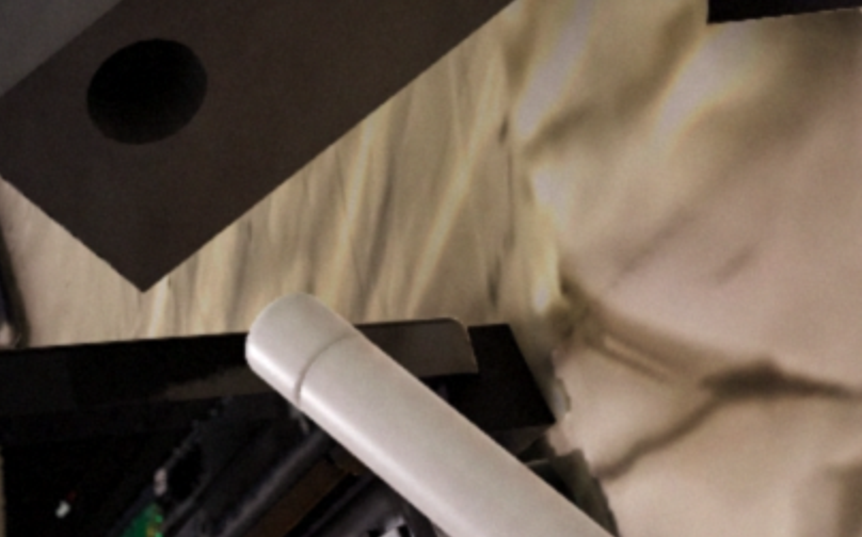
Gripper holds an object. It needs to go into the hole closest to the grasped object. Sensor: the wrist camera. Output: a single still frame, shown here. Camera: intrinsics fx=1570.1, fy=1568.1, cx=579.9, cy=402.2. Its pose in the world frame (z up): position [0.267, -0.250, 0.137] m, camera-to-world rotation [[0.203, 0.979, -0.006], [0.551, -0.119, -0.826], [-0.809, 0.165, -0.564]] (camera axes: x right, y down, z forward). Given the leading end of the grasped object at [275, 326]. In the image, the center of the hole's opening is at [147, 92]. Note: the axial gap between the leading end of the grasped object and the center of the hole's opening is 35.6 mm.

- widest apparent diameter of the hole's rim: 126 px
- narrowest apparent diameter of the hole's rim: 100 px
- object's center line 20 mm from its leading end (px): [401, 429]
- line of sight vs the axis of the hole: 40°
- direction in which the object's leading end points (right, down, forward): [-0.73, -0.56, 0.39]
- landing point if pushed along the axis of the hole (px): [156, 139]
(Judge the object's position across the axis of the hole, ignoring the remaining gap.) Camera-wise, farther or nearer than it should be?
Farther
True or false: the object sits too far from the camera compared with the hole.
True
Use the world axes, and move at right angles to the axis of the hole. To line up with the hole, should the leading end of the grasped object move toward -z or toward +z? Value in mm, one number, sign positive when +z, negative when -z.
1.9
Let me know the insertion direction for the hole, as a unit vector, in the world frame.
[-0.76, -0.65, 0.00]
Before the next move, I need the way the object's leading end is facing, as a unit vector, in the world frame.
[-0.70, -0.66, 0.28]
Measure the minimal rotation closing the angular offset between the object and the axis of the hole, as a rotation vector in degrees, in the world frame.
[11, -12, -3]
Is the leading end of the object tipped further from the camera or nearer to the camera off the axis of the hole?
nearer
